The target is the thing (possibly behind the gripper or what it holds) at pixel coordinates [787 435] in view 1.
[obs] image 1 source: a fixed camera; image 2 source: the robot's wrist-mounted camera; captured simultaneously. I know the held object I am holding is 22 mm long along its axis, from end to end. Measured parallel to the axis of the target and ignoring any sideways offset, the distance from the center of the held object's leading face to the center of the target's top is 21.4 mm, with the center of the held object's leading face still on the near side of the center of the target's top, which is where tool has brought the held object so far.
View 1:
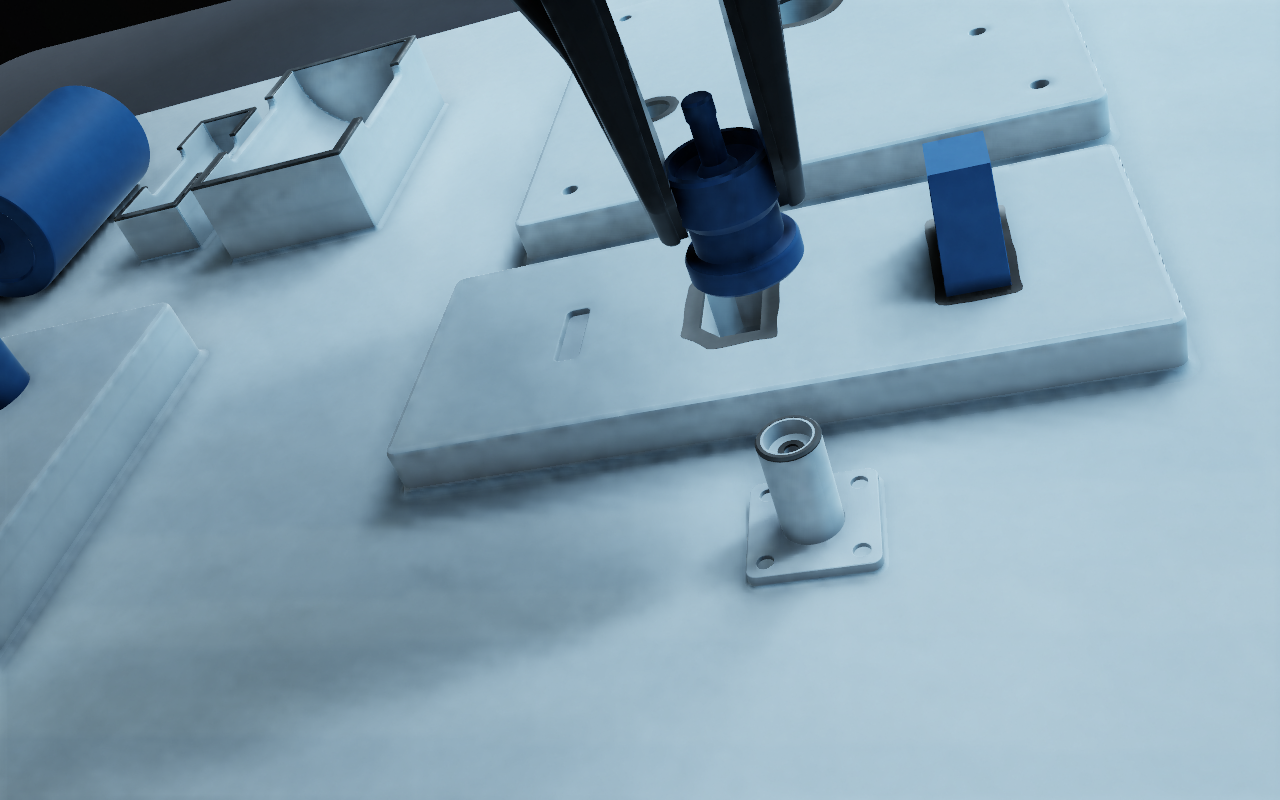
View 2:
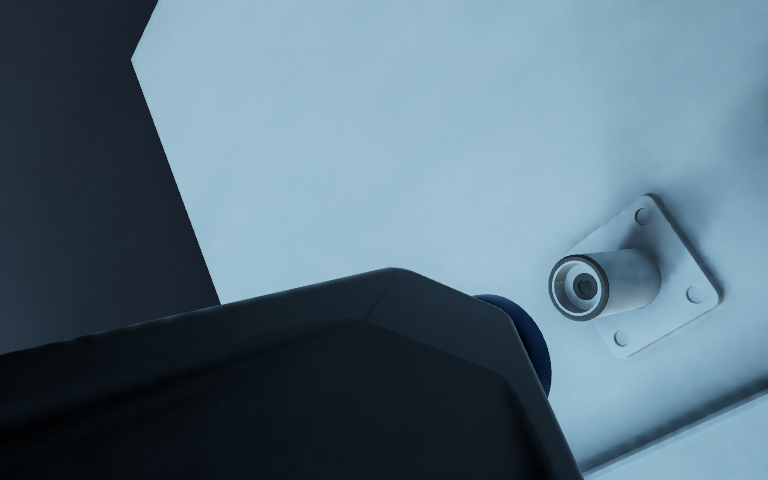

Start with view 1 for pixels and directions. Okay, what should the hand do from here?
Move the held object 1.3 mm to the left and 6.1 mm nearer to the camera. Then slide it straight on.
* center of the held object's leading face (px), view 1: (747, 264)
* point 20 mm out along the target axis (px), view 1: (747, 304)
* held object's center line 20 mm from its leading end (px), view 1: (699, 111)
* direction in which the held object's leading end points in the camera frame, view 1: [0.31, 0.75, 0.58]
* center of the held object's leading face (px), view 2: (494, 362)
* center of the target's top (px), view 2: (575, 288)
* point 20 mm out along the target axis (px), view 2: (475, 305)
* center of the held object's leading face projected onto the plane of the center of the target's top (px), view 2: (601, 332)
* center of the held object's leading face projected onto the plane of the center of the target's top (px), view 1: (788, 403)
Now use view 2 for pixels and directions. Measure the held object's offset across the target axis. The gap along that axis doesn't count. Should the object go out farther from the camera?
Yes
